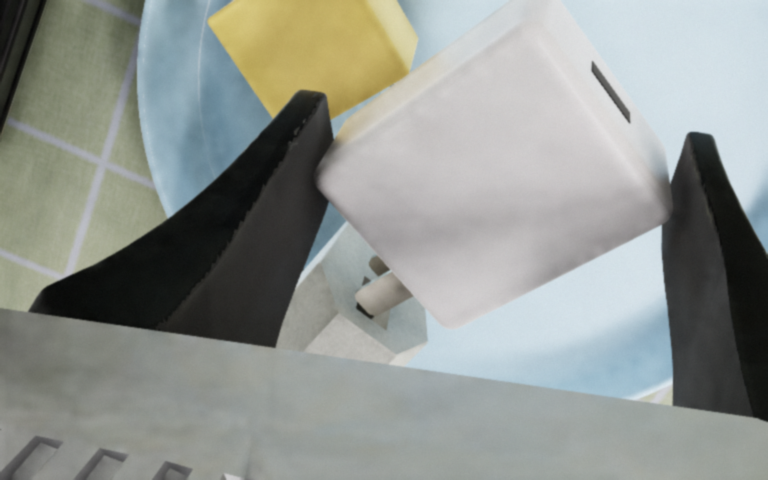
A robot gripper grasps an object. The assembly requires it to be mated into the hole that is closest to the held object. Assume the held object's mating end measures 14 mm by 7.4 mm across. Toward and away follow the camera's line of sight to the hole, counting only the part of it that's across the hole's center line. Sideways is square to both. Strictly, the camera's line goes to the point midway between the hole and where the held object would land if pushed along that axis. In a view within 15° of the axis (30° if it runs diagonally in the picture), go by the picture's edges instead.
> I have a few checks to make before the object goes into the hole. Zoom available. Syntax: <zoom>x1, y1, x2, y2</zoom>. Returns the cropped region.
<zoom>230, 70, 550, 390</zoom>
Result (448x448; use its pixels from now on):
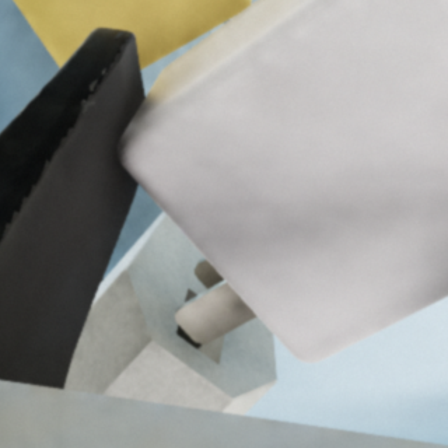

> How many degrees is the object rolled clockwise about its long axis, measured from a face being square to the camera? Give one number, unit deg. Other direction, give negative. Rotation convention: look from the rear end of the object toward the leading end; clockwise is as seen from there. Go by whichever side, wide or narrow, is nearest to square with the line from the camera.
-23

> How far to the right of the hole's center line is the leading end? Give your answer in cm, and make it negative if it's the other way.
-0.31

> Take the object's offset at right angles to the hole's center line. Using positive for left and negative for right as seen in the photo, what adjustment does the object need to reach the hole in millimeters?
-3.1 mm

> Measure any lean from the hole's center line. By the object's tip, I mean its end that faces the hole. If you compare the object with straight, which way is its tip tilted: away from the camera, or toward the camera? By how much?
Away from the camera, 6 degrees

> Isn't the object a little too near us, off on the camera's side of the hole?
Yes

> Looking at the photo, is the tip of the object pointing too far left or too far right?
It's pointing too far left.

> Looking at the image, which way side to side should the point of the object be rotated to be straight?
Right
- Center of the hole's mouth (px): (203, 325)
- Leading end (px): (195, 305)
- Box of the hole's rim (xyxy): [176, 287, 228, 365]
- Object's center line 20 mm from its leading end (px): (293, 249)
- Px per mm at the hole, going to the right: 6.1
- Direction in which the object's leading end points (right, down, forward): [-0.74, 0.45, 0.50]
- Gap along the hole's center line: 0.40 cm
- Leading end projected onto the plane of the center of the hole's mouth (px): (180, 321)
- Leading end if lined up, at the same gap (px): (218, 309)
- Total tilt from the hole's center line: 16°
